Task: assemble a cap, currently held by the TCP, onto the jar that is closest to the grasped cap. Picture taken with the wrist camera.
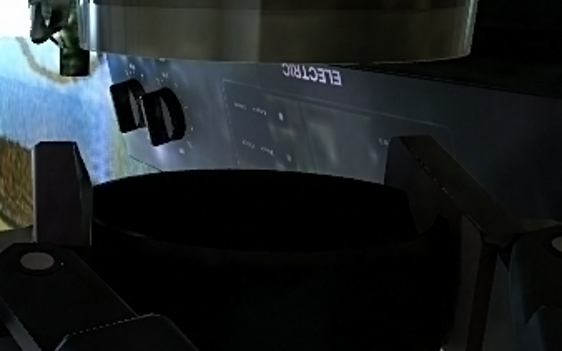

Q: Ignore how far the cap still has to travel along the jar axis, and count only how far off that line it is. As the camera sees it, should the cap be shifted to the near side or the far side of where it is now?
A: the near side

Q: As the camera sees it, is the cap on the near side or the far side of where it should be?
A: the far side

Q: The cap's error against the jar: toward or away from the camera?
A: Away

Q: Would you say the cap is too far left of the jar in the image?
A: Yes

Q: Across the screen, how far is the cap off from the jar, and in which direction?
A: 1.0 mm to the left

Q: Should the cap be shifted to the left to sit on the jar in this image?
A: No
